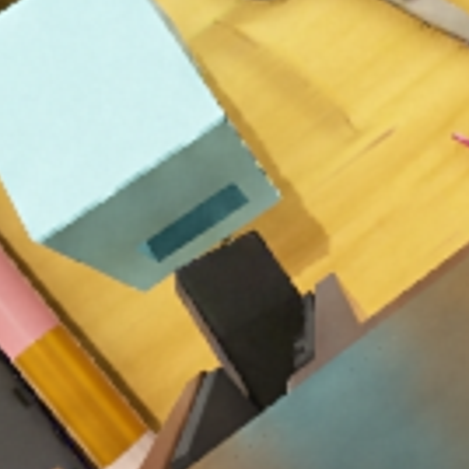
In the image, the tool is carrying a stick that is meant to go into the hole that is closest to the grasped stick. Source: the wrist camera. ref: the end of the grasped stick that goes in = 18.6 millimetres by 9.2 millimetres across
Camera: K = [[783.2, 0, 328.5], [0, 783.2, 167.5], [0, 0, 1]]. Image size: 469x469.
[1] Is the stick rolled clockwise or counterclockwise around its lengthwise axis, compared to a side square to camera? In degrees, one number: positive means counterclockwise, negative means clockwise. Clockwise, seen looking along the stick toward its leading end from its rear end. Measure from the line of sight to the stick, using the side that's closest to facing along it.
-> -14
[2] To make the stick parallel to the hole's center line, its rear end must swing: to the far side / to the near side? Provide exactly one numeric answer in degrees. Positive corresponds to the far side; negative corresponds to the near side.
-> 0
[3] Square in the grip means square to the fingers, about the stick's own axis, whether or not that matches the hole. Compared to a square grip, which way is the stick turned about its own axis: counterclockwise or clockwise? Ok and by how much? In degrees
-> 27° clockwise
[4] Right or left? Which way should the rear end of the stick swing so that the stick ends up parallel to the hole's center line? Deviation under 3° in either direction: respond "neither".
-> neither
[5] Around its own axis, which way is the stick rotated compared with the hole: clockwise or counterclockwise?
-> clockwise
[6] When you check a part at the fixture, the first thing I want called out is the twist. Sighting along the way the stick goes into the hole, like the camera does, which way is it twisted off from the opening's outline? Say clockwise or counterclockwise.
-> clockwise
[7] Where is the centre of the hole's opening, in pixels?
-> (194, 223)
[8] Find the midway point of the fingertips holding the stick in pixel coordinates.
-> (305, 387)
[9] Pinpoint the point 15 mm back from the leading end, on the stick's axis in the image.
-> (254, 320)
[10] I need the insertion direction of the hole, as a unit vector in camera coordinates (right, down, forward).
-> [-0.55, -0.76, 0.34]
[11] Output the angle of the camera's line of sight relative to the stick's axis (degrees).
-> 71
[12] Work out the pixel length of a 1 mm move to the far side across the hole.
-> 1.8
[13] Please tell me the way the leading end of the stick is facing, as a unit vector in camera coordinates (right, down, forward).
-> [-0.56, -0.76, 0.34]
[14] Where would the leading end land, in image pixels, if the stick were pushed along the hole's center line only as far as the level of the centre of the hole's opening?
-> (187, 214)
